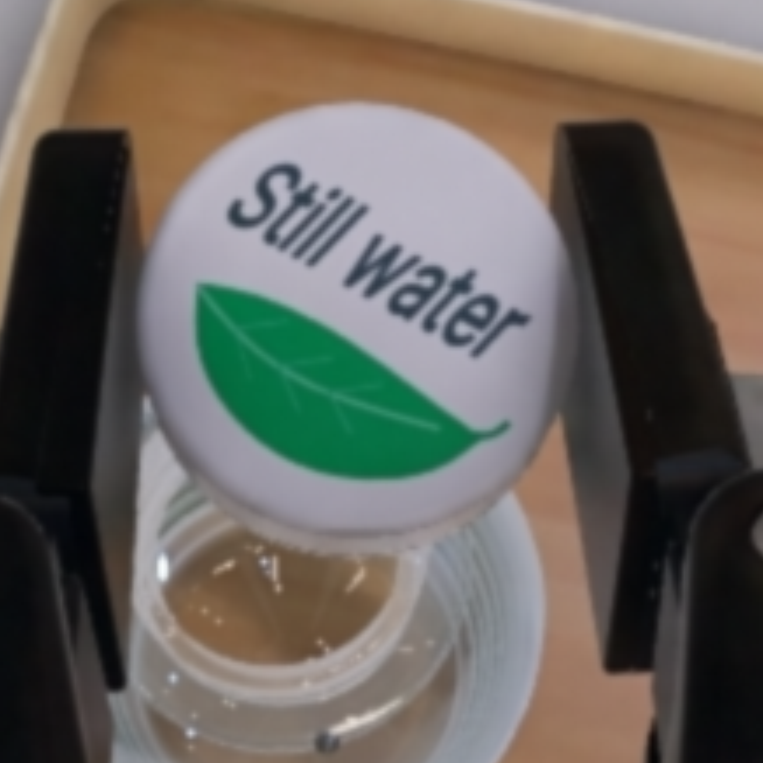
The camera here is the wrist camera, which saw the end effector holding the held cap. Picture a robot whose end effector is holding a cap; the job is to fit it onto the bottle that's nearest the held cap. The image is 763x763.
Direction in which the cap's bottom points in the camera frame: [-0.07, 0.27, 0.96]
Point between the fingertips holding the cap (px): (347, 222)

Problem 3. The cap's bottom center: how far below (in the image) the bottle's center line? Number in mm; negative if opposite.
-13.8
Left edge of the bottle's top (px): (112, 527)

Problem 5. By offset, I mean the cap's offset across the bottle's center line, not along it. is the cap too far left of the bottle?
no
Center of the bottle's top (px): (271, 532)
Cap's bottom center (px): (354, 350)
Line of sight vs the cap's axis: 10°
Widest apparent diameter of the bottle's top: 319 px
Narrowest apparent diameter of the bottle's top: 310 px

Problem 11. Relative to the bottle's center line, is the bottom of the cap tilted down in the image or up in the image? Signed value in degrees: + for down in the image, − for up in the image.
-4
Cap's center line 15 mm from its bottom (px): (357, 313)
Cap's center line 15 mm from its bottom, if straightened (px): (358, 299)
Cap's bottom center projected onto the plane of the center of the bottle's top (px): (352, 367)
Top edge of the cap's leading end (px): (358, 151)
